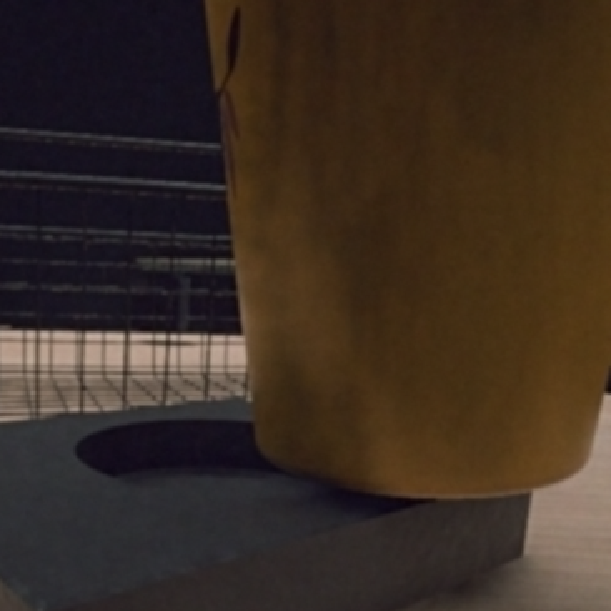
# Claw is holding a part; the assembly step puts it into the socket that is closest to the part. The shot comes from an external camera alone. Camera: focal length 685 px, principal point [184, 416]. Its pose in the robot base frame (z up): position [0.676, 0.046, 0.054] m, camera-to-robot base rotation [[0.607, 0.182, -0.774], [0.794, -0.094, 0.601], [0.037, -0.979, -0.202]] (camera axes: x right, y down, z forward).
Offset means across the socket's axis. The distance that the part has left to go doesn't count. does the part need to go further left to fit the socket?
yes
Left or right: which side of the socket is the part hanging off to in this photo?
right
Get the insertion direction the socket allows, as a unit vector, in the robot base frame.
[0.00, 0.00, -1.00]
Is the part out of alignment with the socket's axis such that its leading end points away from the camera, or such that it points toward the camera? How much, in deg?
1° away
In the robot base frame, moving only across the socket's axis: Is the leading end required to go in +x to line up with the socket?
No
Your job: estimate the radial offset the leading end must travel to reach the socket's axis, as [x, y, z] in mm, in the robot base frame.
[-30.5, -20.9, 0.0]
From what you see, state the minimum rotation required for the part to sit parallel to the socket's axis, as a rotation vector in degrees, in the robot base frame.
[-4, 2, 0]
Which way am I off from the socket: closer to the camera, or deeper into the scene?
Closer to the camera.
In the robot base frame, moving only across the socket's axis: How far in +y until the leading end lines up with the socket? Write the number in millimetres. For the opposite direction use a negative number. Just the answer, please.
-20.9
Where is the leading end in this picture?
[411, 452]
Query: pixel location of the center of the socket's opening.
[223, 449]
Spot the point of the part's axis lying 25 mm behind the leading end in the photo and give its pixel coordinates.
[415, 321]
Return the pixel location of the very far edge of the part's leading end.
[396, 419]
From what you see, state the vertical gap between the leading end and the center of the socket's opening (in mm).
3.8
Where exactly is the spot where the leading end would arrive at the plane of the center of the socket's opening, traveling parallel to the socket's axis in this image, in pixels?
[409, 471]
